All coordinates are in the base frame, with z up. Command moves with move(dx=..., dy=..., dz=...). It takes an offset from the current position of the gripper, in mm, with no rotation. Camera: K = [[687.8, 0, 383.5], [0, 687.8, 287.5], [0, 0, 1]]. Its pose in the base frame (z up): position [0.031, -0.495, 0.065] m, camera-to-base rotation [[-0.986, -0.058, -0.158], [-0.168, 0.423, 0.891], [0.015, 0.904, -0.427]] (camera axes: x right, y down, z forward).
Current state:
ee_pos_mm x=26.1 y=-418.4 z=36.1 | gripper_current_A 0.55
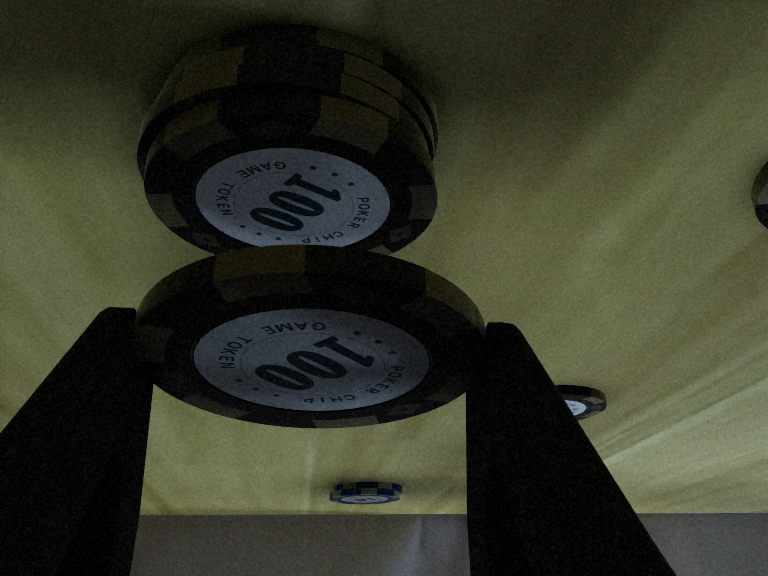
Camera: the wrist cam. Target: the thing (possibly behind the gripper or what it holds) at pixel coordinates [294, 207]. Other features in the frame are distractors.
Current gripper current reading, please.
0.55 A

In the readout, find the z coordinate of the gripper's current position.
36.1 mm
